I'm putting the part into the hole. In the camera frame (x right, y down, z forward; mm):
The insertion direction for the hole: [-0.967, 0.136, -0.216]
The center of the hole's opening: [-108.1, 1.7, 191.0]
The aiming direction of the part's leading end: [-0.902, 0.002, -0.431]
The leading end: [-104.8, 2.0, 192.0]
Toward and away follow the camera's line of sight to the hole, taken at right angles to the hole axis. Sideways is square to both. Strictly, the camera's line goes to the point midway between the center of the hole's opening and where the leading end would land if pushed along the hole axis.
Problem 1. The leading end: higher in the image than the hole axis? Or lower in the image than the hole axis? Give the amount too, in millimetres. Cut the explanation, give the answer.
Lower, 1 mm
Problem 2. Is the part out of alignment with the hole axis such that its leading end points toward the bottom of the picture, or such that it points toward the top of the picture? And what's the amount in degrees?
Up, 8 deg
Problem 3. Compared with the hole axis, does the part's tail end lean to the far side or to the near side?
Far side
